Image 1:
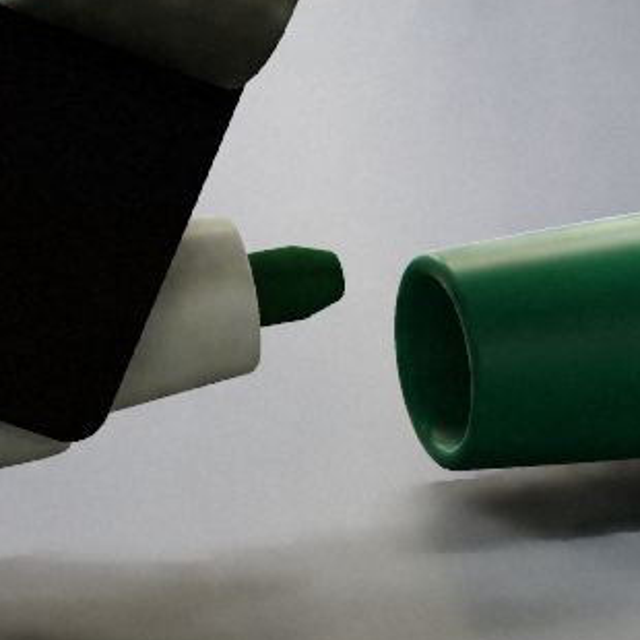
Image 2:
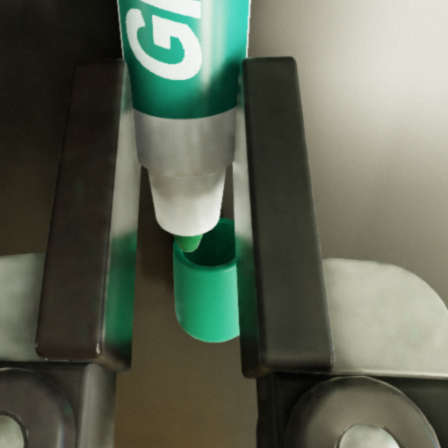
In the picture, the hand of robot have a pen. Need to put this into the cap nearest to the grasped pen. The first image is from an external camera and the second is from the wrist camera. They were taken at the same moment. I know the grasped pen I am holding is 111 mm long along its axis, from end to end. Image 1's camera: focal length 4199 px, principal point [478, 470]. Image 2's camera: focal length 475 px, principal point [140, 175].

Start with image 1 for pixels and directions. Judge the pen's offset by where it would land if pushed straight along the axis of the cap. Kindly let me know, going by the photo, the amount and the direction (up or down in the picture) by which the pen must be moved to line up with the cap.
Down, 7.0 mm

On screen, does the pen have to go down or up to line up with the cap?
Down

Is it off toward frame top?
Yes

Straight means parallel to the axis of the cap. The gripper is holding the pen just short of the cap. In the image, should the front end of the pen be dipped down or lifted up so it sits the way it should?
down

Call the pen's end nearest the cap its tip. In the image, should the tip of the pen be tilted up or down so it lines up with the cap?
down

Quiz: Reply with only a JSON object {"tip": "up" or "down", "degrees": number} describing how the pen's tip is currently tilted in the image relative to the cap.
{"tip": "up", "degrees": 2.5}

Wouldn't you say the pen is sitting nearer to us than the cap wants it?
Yes

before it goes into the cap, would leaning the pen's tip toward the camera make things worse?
yes

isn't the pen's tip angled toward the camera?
yes

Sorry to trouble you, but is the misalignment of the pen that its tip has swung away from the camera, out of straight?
No
